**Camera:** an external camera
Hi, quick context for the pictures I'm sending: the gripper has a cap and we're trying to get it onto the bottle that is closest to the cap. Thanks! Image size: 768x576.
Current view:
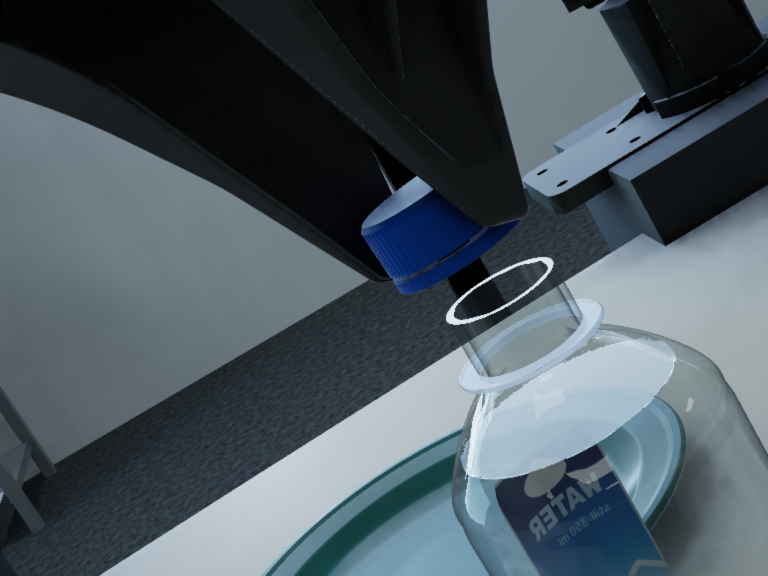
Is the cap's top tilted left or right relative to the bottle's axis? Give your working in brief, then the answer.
Leading end at (464, 248)
10 mm back along its center line: (435, 207)
If it were straight, that would be at (439, 205)
The difference has a component of 4.4 px left
At about 5.16 px/mm, that's 4.4 / 5.16 = 0.9 mm
Its top leans asin(0.9 / 10) = 5° that way, so its leading end points right
=> left

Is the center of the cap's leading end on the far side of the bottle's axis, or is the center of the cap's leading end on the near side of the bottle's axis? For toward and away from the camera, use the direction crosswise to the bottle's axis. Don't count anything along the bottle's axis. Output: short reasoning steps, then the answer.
Leading end at (464, 248), bottle at (499, 290)
Gap along the axis ≈ 10.2 mm
Pushed straight on, it lands at (489, 292)
Its miss has a component of 3.2 px to the far side
Scale that way ≈ 1.43 px/mm
Offset = 3.2 / 1.43 = 2.2 mm
=> far side

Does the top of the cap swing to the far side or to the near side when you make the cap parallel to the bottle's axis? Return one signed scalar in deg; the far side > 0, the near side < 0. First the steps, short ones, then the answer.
Leading end at (464, 248)
10 mm back along its center line: (435, 207)
If it were straight, that would be at (439, 205)
The difference has a component of 0.6 px to the far side
At about 1.13 px/mm, that's 0.6 / 1.13 = 0.5 mm
Its top leans asin(0.5 / 10) = 3° that way, so its leading end points to the near side
=> -3

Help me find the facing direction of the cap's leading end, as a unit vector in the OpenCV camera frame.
[0.57, 0.80, 0.19]
